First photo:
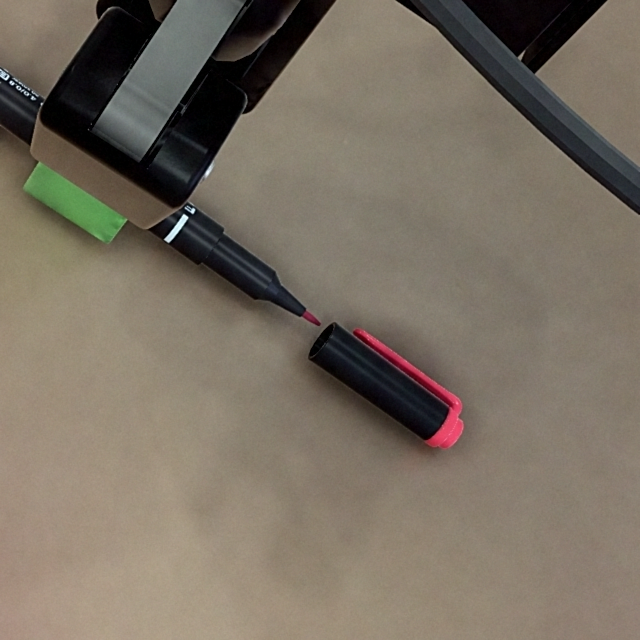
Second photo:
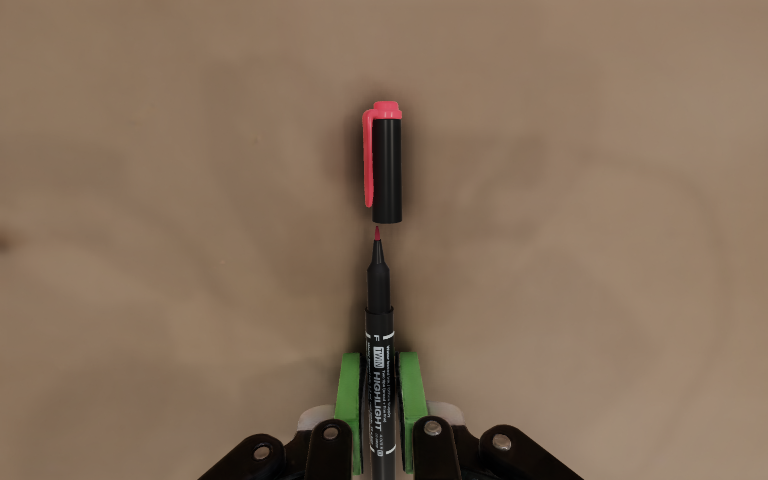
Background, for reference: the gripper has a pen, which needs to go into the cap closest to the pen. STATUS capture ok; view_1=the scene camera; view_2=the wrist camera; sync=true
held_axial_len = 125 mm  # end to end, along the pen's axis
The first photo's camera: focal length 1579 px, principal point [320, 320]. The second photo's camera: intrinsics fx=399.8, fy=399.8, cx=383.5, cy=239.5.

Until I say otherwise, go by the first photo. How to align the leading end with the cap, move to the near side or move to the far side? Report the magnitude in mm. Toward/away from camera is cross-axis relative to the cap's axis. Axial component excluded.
Near side, 2.3 mm
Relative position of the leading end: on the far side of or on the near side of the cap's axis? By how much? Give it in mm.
Far side, 2.3 mm
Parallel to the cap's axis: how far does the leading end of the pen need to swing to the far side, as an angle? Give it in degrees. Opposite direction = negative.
0
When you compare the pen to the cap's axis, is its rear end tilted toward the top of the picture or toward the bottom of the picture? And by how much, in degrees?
0 degrees
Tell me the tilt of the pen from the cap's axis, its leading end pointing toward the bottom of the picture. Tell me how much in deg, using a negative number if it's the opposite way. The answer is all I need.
0
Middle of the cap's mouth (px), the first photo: [321, 340]
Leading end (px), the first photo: [320, 325]
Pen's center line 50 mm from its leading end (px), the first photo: [145, 199]
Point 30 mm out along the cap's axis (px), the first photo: [217, 265]
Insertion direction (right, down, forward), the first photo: [0.79, 0.57, 0.21]
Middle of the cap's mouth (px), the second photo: [387, 220]
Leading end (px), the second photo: [377, 225]
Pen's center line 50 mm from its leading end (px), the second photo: [380, 353]
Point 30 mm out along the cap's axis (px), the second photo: [387, 300]
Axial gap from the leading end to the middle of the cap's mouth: 1.8 mm
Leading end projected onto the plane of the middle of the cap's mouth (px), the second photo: [376, 220]
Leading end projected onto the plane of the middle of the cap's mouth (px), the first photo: [326, 329]
